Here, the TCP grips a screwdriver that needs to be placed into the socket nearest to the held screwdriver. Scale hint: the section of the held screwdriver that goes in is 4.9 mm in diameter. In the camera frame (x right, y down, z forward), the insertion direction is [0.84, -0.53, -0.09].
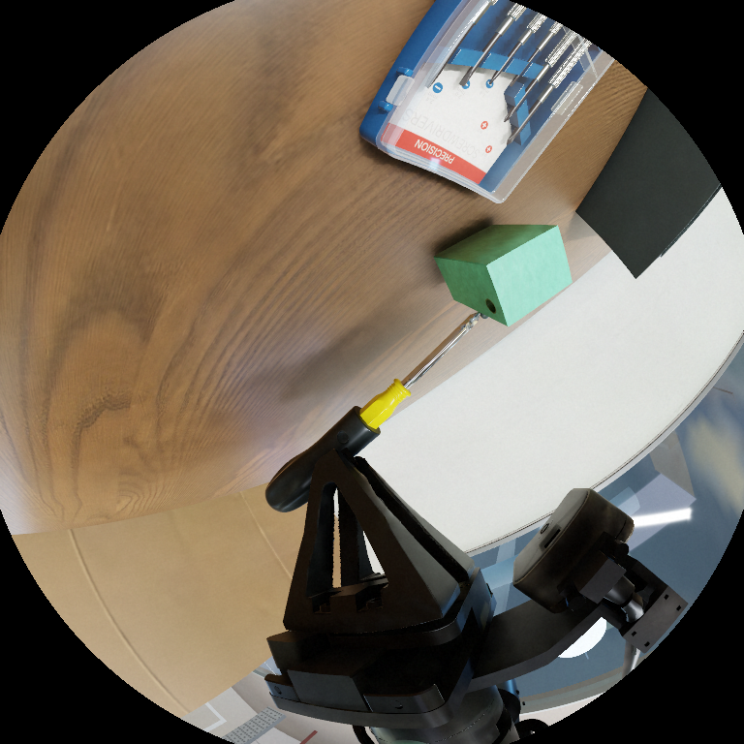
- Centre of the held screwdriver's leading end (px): [479, 312]
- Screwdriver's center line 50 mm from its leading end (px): [400, 389]
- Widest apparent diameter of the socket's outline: 15 px
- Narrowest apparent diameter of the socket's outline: 6 px
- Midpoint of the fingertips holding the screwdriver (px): [340, 460]
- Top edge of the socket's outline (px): [486, 299]
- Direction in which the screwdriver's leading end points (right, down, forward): [0.71, -0.69, -0.16]
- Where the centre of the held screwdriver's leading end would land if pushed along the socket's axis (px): [490, 305]
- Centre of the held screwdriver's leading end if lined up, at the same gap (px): [479, 313]

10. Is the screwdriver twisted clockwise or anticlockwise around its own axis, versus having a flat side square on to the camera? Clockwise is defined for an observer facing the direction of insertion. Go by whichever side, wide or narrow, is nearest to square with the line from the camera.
Clockwise

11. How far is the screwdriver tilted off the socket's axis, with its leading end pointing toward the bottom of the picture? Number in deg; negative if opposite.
-12

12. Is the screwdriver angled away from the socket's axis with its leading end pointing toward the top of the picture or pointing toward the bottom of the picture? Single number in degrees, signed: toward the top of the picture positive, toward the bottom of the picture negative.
12

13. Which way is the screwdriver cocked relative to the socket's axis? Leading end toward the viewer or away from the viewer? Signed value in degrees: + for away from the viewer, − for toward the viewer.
-5

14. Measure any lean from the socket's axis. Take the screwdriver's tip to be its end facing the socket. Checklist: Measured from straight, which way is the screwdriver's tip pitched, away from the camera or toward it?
The tip is pitched 5° toward the camera.
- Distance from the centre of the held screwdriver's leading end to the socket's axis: 0 mm
